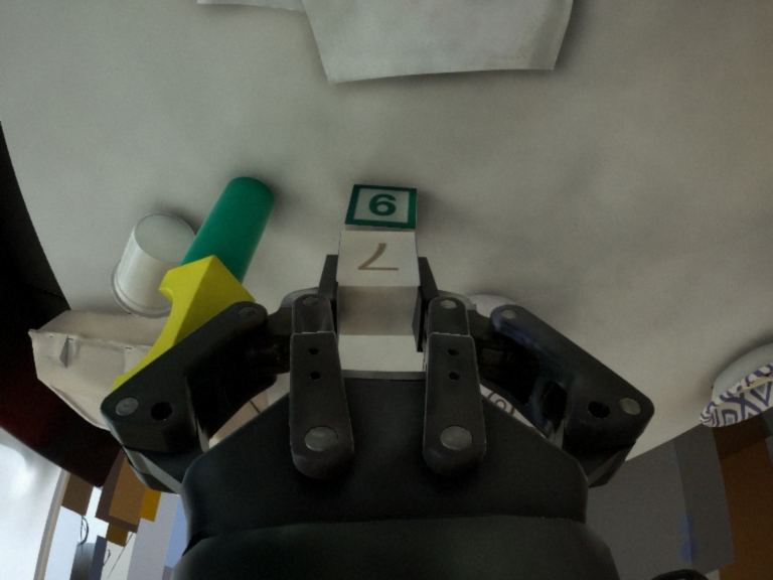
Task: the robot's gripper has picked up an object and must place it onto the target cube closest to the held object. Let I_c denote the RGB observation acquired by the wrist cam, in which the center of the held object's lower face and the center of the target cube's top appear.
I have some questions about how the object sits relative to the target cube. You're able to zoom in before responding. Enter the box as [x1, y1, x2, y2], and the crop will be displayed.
[300, 190, 470, 360]
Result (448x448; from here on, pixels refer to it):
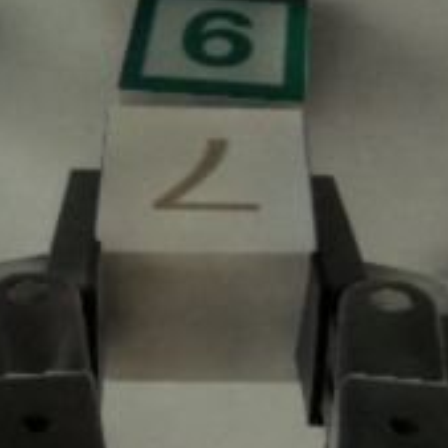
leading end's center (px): [203, 177]
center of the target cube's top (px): [208, 163]
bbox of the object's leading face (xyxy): [107, 104, 304, 242]
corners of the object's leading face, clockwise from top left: [107, 104], [304, 107], [289, 242], [114, 239]
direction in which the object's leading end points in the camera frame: [-0.02, -0.74, 0.67]

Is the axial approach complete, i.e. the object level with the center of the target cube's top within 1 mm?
no
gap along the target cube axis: 5.7 mm
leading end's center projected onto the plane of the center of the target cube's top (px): [207, 153]

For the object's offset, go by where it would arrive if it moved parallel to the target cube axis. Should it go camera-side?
No.

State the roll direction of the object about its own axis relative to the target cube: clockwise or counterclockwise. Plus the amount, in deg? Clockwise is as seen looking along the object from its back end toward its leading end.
0 degrees

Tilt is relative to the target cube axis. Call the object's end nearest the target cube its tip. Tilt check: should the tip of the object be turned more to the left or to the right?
right

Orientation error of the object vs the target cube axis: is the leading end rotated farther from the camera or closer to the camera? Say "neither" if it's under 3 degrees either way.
neither

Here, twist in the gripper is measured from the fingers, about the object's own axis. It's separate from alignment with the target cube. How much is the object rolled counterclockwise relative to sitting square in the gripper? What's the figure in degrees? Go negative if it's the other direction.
1
